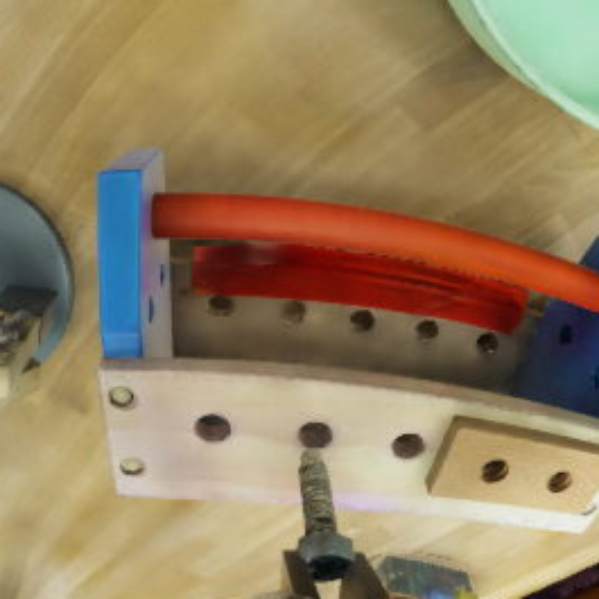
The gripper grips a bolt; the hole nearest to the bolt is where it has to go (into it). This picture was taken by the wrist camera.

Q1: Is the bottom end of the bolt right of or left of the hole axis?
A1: left
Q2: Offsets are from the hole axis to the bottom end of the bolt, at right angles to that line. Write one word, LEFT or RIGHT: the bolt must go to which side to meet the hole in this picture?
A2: RIGHT
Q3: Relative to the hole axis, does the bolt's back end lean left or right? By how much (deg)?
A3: 1 degree right
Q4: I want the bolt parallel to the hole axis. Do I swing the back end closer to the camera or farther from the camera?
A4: closer
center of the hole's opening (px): (314, 435)
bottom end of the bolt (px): (311, 455)
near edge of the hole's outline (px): (312, 422)
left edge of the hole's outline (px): (296, 437)
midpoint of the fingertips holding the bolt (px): (321, 578)
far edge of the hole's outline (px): (316, 448)
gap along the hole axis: 11.2 mm
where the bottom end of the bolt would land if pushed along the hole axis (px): (308, 436)
